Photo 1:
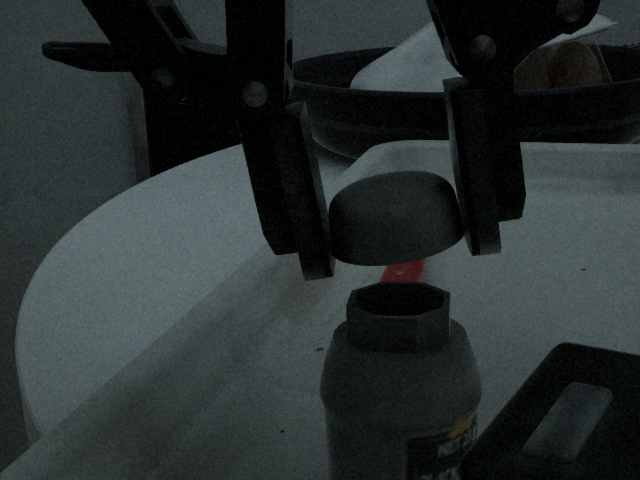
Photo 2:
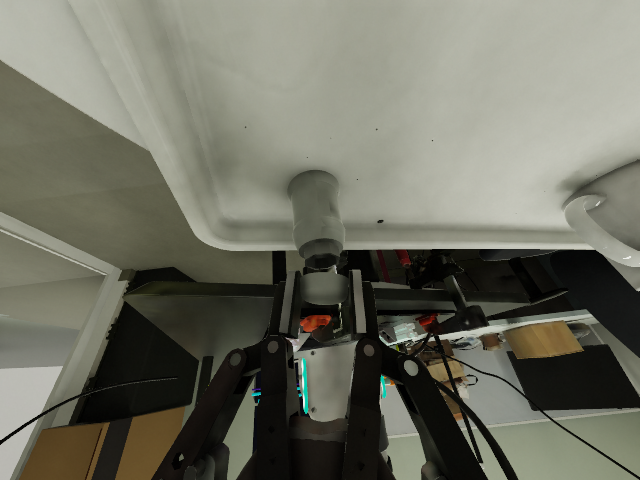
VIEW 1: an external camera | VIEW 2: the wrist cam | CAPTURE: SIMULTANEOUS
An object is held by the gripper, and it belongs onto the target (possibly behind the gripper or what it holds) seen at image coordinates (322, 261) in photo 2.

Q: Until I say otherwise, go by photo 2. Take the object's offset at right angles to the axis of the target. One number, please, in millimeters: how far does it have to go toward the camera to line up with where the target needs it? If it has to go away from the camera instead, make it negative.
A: -1.7 mm
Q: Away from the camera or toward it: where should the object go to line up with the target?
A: Away from it
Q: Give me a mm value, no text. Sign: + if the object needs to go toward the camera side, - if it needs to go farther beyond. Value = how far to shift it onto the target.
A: -1.7
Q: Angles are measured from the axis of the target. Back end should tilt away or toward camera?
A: toward
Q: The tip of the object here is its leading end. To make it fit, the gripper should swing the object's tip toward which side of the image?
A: Left
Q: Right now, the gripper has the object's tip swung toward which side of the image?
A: Right
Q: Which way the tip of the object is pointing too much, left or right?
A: It points too much to the right.
